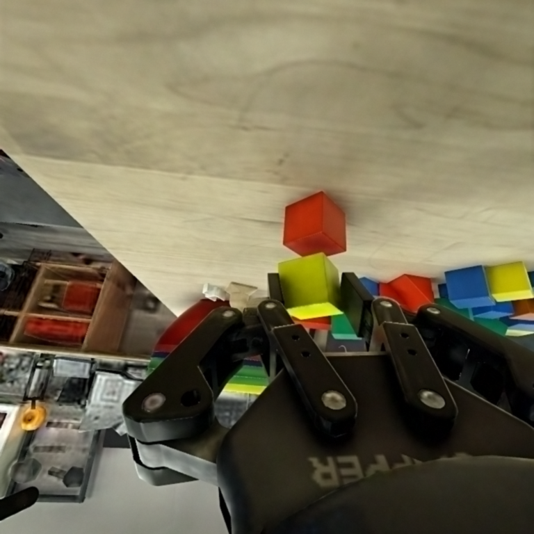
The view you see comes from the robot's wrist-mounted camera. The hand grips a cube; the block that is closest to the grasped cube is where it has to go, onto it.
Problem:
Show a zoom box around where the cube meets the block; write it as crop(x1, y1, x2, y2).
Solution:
crop(230, 200, 380, 350)
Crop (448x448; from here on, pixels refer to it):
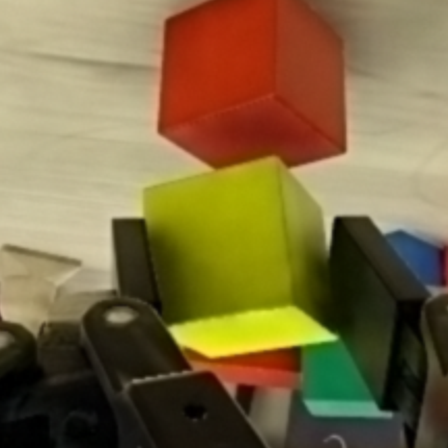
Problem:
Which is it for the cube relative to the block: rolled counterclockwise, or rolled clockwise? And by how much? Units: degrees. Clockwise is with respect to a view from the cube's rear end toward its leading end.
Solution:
12° clockwise
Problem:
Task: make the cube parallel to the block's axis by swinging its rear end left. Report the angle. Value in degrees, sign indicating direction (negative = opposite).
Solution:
+6
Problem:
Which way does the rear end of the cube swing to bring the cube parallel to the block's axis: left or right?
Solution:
left
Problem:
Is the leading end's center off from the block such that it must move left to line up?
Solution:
no
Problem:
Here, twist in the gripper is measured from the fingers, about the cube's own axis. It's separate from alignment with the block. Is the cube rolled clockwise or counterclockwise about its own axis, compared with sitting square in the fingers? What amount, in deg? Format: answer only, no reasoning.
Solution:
31° counterclockwise
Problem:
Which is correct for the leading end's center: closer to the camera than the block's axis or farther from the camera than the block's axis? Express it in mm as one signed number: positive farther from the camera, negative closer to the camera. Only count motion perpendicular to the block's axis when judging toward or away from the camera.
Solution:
+0.3
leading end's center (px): (234, 197)
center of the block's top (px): (252, 144)
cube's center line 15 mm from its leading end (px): (240, 265)
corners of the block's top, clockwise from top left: (154, 134), (274, 94), (349, 154), (234, 184)
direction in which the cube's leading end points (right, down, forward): [-0.02, -0.92, 0.40]
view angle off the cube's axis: 67°
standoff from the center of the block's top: 12.1 mm
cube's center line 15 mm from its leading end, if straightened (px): (232, 265)
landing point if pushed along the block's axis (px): (235, 145)
